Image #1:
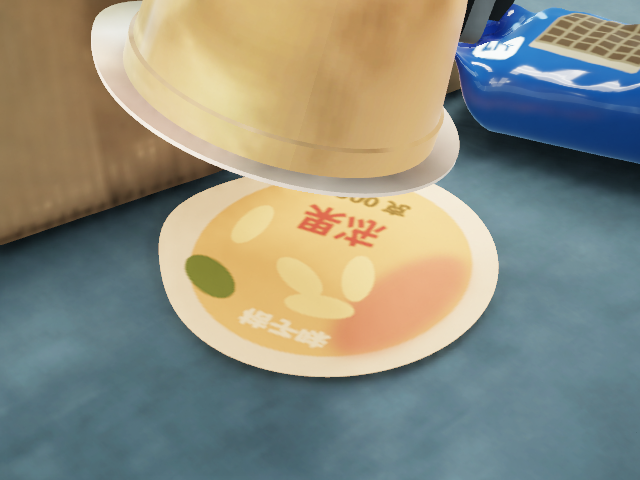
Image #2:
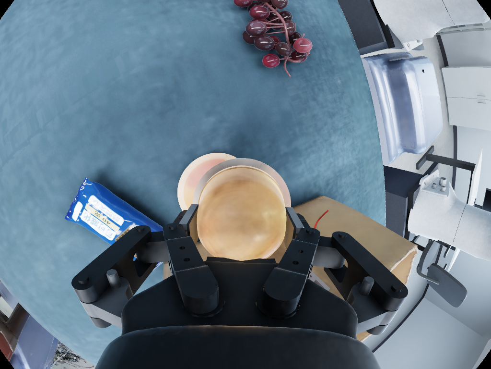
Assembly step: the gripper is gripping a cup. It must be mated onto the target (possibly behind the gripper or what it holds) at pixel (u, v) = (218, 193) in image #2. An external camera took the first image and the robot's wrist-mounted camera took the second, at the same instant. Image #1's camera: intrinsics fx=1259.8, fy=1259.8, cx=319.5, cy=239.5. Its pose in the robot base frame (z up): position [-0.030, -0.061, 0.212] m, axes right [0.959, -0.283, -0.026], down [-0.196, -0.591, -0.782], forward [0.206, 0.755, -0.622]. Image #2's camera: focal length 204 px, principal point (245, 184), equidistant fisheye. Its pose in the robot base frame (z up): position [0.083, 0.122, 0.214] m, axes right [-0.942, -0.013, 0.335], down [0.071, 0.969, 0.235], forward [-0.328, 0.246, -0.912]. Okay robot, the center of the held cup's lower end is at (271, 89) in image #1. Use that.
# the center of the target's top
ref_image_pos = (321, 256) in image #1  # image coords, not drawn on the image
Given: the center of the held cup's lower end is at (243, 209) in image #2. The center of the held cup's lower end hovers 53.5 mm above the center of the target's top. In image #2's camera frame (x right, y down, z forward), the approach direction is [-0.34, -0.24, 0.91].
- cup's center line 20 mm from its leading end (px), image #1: (294, 11)
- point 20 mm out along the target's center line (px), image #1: (319, 195)
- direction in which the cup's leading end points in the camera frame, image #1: [-0.28, 0.81, 0.51]
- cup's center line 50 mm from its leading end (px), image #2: (244, 238)
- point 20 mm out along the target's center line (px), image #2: (223, 199)
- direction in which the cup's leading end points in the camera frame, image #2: [-0.01, -0.26, 0.96]
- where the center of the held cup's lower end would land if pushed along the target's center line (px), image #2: (228, 193)
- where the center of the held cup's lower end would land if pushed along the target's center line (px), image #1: (282, 264)
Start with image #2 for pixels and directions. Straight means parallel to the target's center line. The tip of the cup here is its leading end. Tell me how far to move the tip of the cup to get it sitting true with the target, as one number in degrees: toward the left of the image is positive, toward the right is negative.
19°
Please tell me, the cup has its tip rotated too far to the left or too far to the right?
Too far to the right.
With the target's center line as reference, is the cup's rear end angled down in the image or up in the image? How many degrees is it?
down, 1°
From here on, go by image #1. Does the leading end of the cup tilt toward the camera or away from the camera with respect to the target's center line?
toward
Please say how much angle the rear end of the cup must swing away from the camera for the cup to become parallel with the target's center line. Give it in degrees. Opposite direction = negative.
-6
